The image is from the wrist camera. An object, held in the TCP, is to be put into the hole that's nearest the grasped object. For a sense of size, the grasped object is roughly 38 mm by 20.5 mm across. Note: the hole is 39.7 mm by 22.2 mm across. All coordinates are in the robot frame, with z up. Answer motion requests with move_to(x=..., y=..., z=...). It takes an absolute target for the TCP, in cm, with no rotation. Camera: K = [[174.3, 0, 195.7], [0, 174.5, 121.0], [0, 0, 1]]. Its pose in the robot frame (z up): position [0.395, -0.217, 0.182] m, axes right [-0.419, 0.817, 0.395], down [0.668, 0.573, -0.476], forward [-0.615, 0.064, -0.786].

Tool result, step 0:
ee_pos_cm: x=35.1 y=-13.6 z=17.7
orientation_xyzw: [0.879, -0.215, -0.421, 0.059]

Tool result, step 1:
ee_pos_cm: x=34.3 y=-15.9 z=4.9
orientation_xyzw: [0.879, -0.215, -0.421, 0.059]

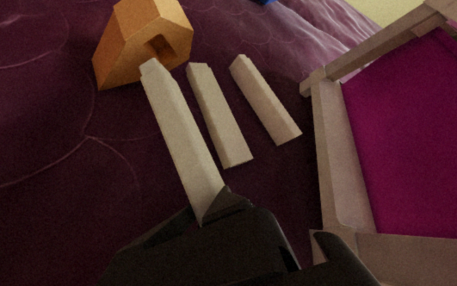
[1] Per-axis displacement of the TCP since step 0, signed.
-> x=-0.8 y=-2.3 z=-12.8
